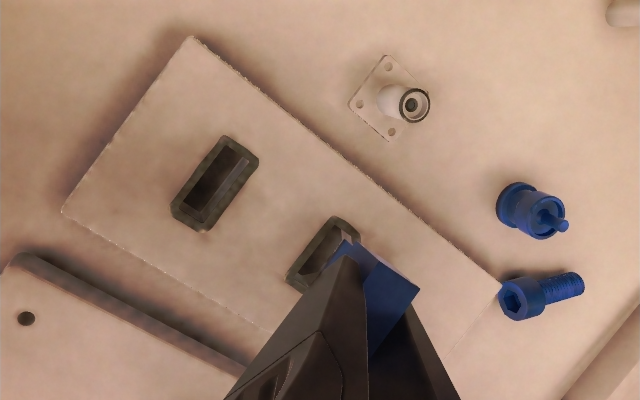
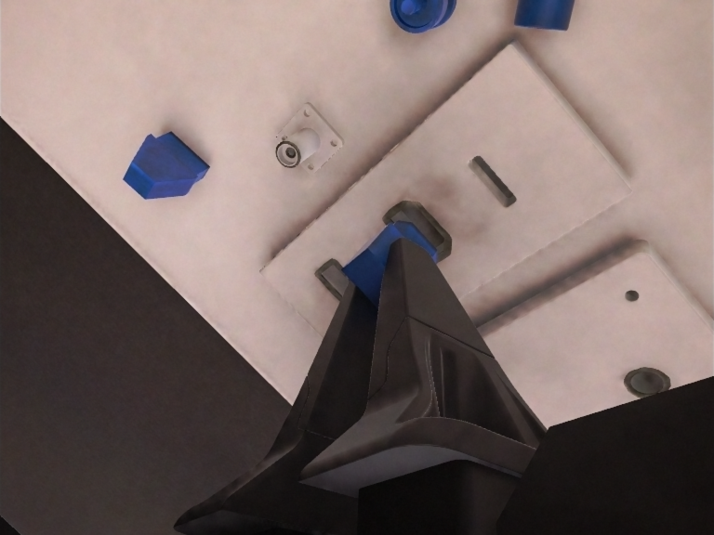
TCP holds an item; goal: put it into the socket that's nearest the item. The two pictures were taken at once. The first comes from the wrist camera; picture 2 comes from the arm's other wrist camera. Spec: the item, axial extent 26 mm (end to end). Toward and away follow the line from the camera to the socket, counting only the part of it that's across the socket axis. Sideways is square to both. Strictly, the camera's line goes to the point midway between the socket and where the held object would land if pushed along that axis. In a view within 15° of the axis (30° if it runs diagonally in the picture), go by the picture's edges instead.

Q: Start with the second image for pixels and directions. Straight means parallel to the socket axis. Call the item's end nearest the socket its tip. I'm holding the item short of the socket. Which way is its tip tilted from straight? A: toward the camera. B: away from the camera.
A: A

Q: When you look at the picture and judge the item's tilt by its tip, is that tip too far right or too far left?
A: The tip is too far right.
